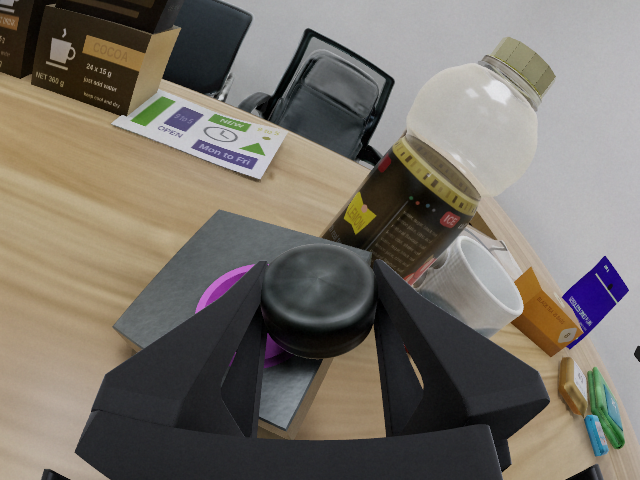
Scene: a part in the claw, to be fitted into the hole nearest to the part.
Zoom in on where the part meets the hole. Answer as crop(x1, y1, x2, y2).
crop(80, 100, 460, 480)
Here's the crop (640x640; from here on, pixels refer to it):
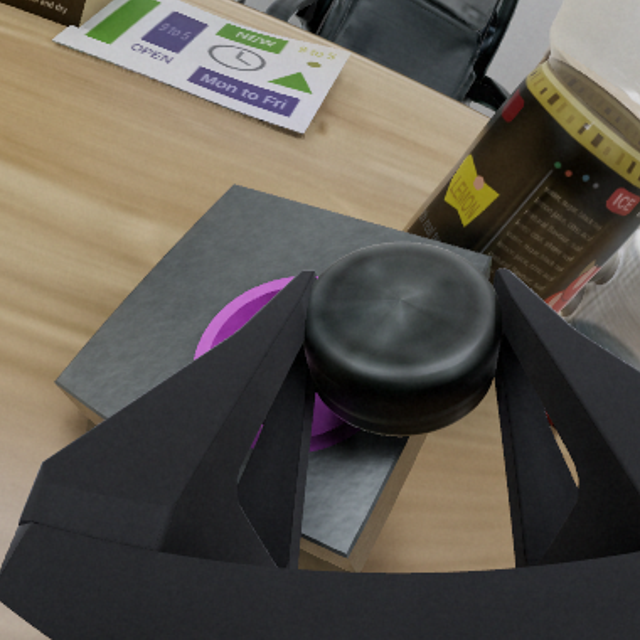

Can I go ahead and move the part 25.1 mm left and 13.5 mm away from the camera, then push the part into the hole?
Not yet. Tilt the part's tail end 5° toward the camera, pivoting on its leading end. Then make that move, and slide it straight in.
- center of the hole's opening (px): (294, 355)
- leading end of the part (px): (402, 356)
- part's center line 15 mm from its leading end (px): (401, 310)
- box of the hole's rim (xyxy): [206, 286, 385, 438]
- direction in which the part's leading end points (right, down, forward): [0.01, 0.78, 0.63]
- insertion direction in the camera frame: [0.03, 0.72, 0.69]
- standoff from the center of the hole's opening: 10.8 mm
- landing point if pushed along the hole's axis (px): (403, 380)
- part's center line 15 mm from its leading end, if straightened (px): (400, 315)
